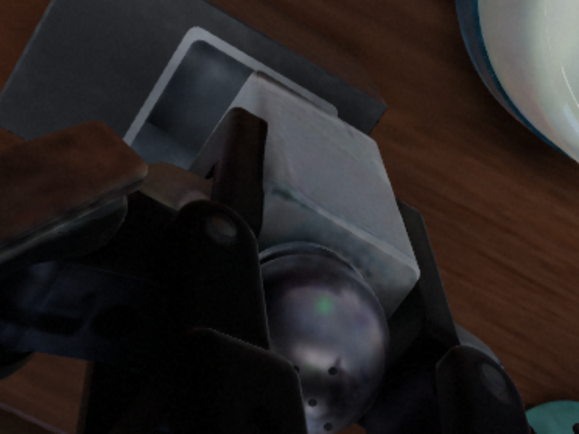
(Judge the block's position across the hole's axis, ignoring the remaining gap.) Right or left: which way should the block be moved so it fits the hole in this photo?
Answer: left
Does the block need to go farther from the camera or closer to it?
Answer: Closer to the camera, by 2.0 mm.
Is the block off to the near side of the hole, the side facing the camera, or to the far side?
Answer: far
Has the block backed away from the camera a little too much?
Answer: Yes
